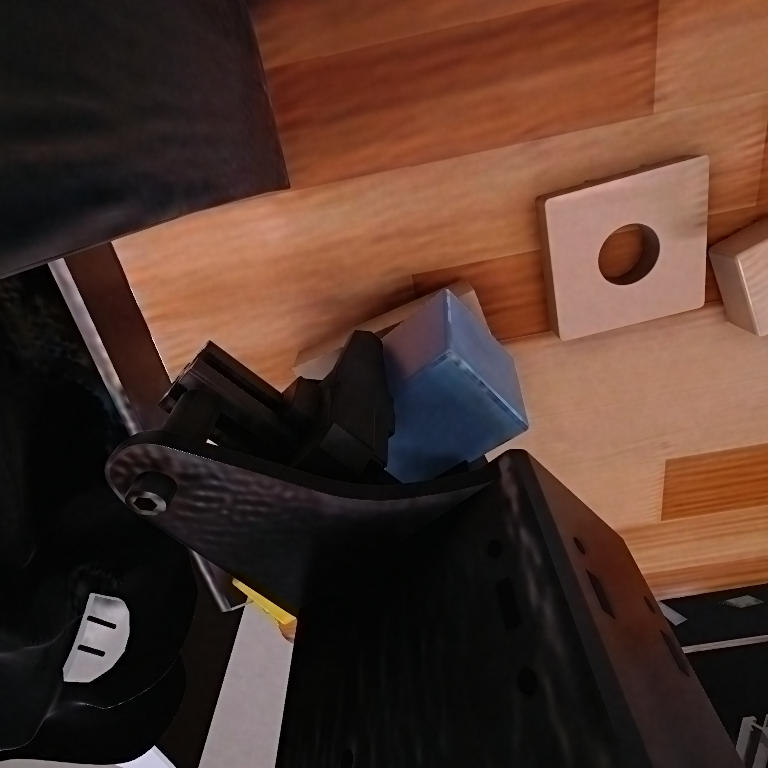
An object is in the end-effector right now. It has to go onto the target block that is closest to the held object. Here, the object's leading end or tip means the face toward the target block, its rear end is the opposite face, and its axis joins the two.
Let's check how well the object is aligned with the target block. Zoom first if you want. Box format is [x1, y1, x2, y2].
[220, 200, 650, 630]
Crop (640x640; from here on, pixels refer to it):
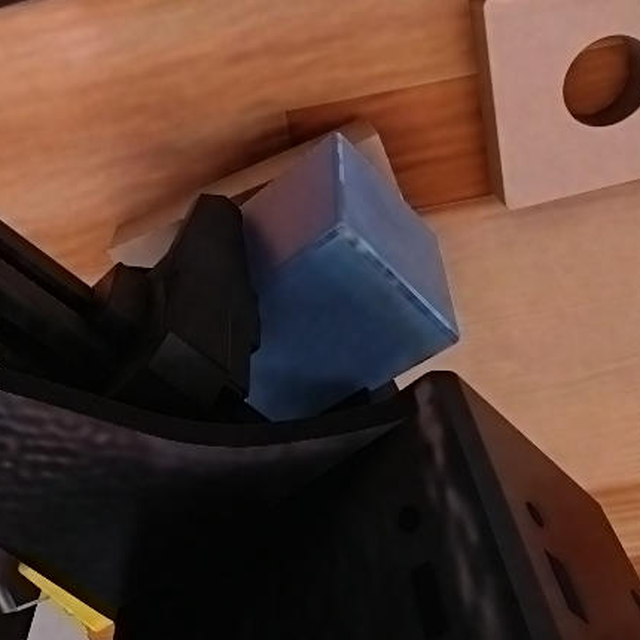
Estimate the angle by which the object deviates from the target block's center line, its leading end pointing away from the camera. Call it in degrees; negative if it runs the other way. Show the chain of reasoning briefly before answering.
If it were straight, the object would be seen about 26° from end-on
It's seen about 38° from end-on
Its rear end leans 38 - 26 = 12° away from the camera, so its leading end points toward the camera
Answer: -12
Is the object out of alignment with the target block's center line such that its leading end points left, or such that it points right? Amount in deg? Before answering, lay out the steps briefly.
Leading end at [266, 273]
20 mm back along its center line: [259, 344]
If it were straight, that would be at [271, 325]
The difference has a component of 14.5 px left
At about 5.86 px/mm, that's 14.5 / 5.86 = 2.5 mm
Its rear end leans asin(2.5 / 20) = 7° that way, so its leading end points right
Answer: right, 7°
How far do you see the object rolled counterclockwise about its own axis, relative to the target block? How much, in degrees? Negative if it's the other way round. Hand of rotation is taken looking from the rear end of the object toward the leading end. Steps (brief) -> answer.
Across its leading end, its midline runs from [212, 227] to [315, 316]
Matched to the target block, that would run from [235, 214] to [293, 325]
So it's rolled about 21° counterclockwise
Answer: 21
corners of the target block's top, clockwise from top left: [105, 248], [380, 132], [425, 257], [168, 358]
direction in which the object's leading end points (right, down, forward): [0.09, -0.61, 0.79]
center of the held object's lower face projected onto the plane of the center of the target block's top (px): [264, 251]
